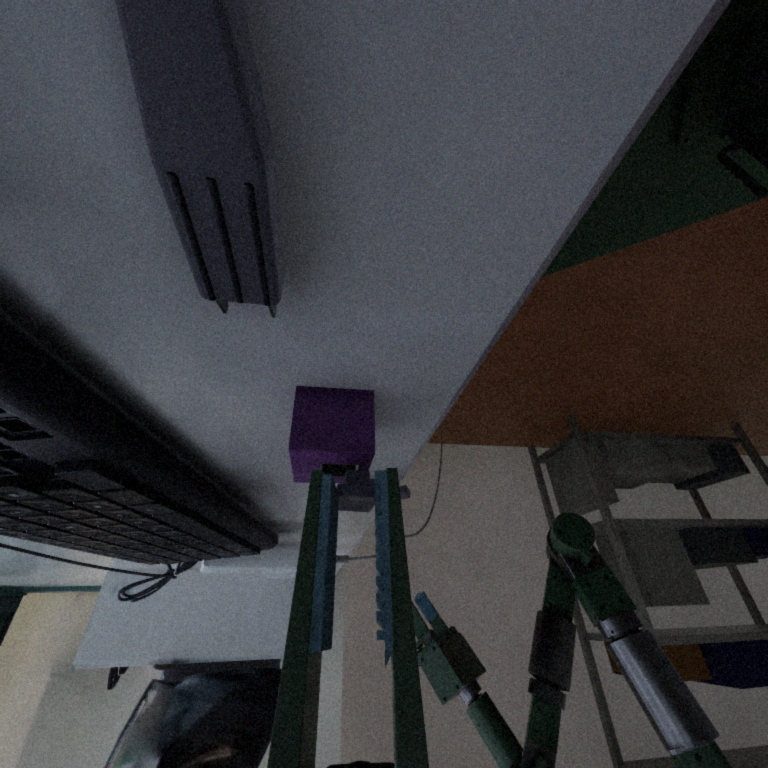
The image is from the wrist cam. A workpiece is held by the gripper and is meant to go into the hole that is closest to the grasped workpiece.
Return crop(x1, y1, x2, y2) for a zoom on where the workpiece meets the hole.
crop(280, 430, 420, 570)
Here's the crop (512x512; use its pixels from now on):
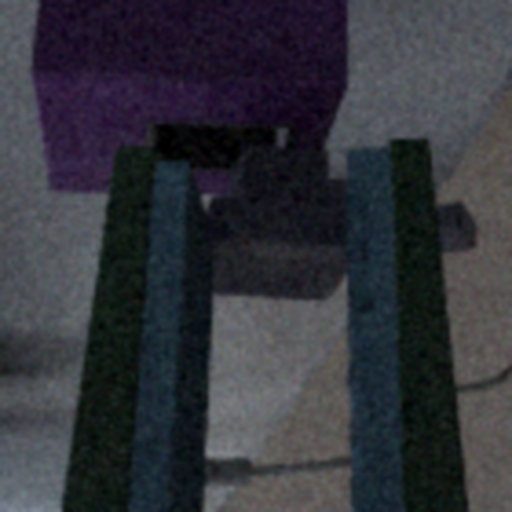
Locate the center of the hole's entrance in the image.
(219, 148)
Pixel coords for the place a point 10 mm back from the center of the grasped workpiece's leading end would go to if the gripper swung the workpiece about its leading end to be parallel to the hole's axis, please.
(277, 262)
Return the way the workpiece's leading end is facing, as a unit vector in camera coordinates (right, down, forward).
[-0.03, -0.78, 0.63]
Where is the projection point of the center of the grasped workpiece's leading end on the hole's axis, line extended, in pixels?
(218, 165)
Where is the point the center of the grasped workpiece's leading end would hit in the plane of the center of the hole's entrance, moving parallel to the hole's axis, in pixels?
(278, 148)
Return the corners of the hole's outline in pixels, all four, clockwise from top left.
(155, 124), (289, 128), (276, 170), (153, 167)
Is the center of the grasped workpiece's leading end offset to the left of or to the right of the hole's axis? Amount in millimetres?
Right, 6.3 mm
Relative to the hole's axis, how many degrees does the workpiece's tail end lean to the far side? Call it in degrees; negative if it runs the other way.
-6
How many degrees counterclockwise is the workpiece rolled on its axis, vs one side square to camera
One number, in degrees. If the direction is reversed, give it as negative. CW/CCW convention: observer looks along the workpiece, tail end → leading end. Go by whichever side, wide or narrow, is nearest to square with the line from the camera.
-11
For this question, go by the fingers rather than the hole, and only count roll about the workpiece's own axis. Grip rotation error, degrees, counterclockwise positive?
-15°
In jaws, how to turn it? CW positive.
-15°
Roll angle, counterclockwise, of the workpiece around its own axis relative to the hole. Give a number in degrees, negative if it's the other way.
-6
